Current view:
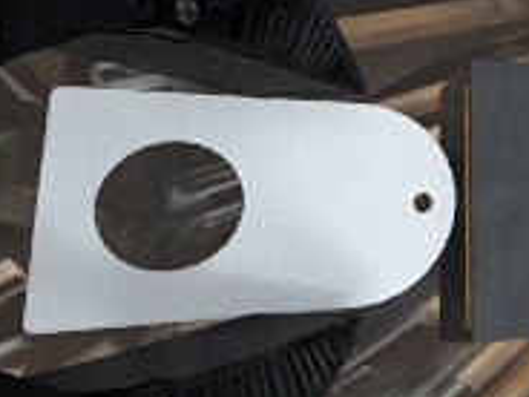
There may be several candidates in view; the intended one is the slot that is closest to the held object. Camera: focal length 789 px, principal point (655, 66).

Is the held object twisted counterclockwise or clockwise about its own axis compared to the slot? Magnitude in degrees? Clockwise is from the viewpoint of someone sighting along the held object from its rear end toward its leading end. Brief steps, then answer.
Across its leading end, its midline runs from (453, 234) to (455, 170)
Matched to the slot, that would run from (455, 234) to (454, 171)
So it's rolled about 7° clockwise
So: clockwise, 7°

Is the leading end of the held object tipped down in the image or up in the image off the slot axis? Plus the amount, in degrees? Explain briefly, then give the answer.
Leading end at (454, 202)
50 mm back along its center line: (246, 204)
If it were straight, that would be at (245, 203)
The difference has a component of 1.6 px down in the image
At about 4.36 px/mm, that's 1.6 / 4.36 = 0.4 mm
Its rear end leans asin(0.4 / 50) = 0° that way
So: 0°

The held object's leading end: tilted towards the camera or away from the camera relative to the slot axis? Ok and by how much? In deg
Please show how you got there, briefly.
If it were straight, the held object would be seen about 73° from end-on
It's seen about 69° from end-on
Its rear end leans 73 - 69 = 4° towards the camera, so its leading end points away from the camera
So: away, 4°

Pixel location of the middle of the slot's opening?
(467, 201)

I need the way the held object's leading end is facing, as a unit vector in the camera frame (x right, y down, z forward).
[0.82, 0.09, 0.56]

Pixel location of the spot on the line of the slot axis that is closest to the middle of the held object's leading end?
(458, 201)

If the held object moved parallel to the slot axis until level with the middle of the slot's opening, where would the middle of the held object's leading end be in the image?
(463, 202)
